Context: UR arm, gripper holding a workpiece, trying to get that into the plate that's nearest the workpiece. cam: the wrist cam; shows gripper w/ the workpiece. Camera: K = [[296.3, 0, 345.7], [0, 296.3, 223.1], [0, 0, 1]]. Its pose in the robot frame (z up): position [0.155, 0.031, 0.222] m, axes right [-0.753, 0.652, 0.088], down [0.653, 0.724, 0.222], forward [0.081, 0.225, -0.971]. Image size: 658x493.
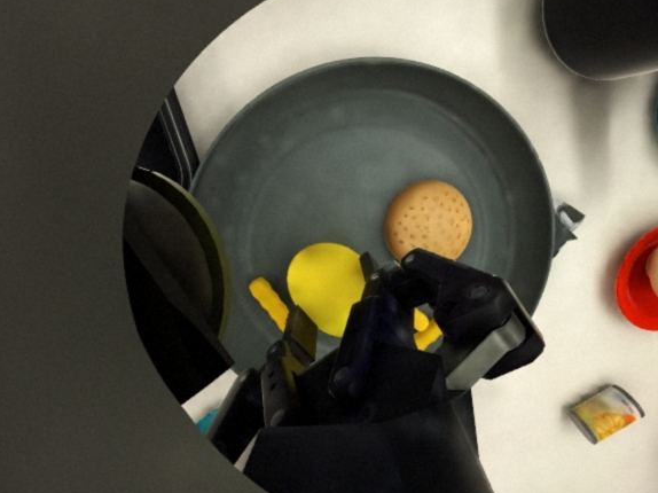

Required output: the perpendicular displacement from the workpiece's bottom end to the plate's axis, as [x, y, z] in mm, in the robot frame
[-29.8, 6.8, 0.0]
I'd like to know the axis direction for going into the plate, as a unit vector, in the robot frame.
[0.00, 0.00, -1.00]
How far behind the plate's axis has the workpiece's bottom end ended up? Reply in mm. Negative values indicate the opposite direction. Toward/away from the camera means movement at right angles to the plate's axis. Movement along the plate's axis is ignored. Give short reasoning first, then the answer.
Leading end at (336, 290), plate at (376, 263)
Gap along the axis ≈ 7.9 mm
Pushed straight in, it lands at (336, 285)
Its miss has a component of 8.4 px away from the viewer
Scale that way ≈ 1.39 px/mm
Offset = 8.4 / 1.39 = 6.0 mm
Answer: 6.0
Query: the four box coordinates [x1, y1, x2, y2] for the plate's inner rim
[183, 62, 551, 416]
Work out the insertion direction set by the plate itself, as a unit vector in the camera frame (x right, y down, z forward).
[-0.09, -0.22, 0.97]
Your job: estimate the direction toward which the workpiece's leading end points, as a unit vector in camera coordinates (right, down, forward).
[-0.06, -0.21, 0.97]
